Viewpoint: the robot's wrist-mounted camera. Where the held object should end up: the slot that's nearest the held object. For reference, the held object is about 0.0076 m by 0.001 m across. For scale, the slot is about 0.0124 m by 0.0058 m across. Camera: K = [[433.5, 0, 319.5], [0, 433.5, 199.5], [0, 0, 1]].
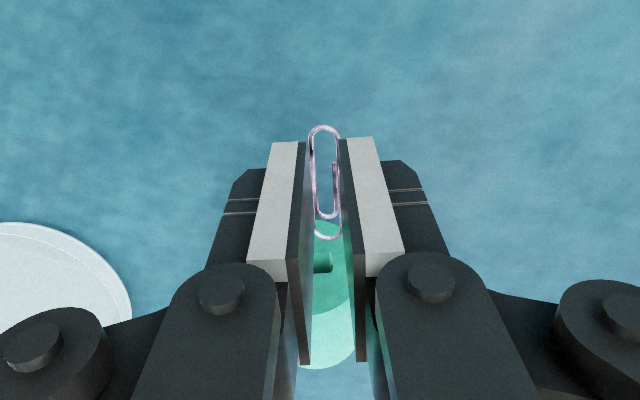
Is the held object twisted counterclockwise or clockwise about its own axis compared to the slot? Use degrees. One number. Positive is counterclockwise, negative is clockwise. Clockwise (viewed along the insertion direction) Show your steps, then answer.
Across its leading end, its midline runs from (315,239) to (341,241)
Matched to the slot, that would run from (315,240) to (341,239)
So it's rolled about 13° clockwise
Answer: -13

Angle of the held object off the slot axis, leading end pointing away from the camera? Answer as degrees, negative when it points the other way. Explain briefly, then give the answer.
If it were straight, the held object would be seen about 35° from end-on
It's seen about 51° from end-on
Its back end leans 51 - 35 = 16° away from the camera, so its leading end points toward the camera
Answer: -16

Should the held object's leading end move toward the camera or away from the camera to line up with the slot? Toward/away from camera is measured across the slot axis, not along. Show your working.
Leading end at (328,240), slot at (307,263)
Gap along the axis ≈ 6.3 mm
Pushed straight in, it lands at (329,255)
Its miss has a component of 6.0 px away from the camera
Scale that way ≈ 3.5 px/mm
Offset = 6.0 / 3.5 = 1.7 mm
Answer: toward

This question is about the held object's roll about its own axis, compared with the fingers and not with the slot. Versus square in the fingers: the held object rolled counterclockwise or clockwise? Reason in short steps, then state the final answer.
Across its leading end, its midline runs from (315,239) to (341,241)
Square in the fingers, that would run from (315,240) to (341,239)
So it's rolled about 12° clockwise
Answer: clockwise

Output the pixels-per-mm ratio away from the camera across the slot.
3.5

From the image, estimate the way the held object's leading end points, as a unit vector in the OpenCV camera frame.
[0.06, 0.83, 0.56]

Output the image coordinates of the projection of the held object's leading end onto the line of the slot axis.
(305,248)

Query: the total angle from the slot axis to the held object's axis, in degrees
16
